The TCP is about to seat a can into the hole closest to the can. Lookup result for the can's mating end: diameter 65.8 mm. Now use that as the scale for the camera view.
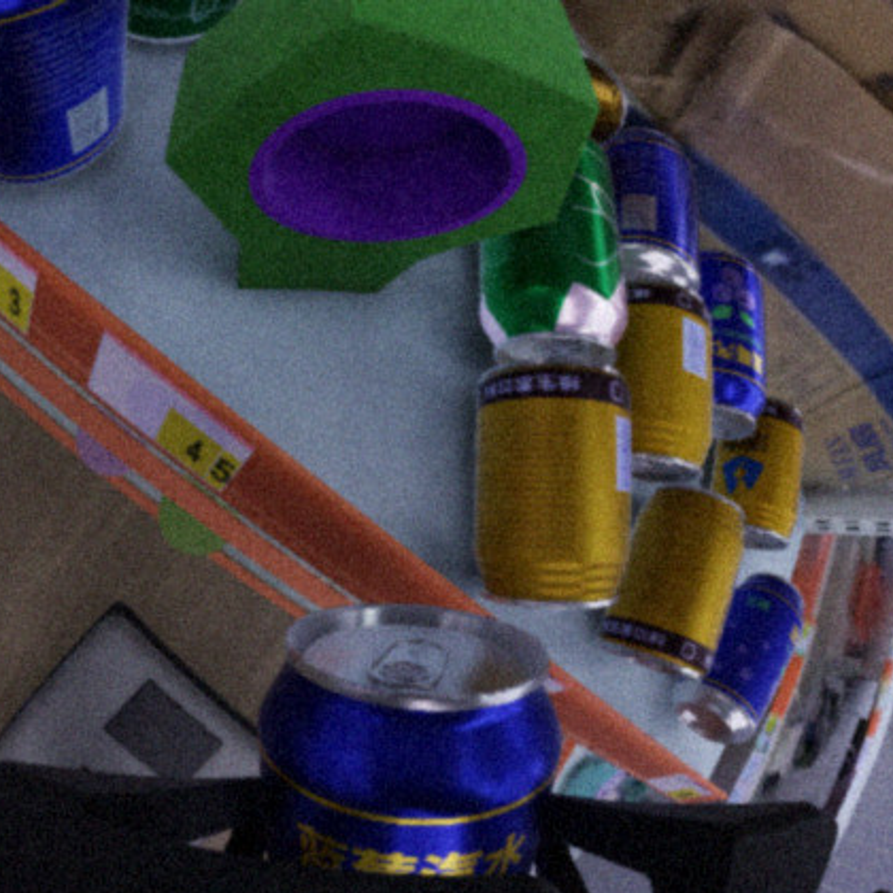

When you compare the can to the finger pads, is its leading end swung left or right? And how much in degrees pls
1.2° right
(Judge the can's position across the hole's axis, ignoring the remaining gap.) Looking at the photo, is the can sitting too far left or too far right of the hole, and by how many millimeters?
Too far left, 1 mm
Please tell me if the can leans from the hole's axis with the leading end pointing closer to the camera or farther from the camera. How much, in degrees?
2.4° closer
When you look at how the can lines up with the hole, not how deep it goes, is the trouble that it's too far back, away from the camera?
No
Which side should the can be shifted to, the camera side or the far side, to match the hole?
The far side, 22 mm.
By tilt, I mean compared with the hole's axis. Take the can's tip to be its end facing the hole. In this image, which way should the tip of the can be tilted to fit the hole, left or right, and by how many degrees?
Left, 9.8 degrees
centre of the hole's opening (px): (388, 180)
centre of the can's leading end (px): (418, 638)
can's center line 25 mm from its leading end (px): (408, 742)
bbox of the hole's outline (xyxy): [264, 101, 511, 236]
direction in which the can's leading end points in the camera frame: [0.09, -0.99, -0.14]
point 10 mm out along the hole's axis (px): (390, 209)
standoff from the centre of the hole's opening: 116 mm
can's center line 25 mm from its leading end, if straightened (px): (428, 744)
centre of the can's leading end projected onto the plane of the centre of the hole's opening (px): (379, 131)
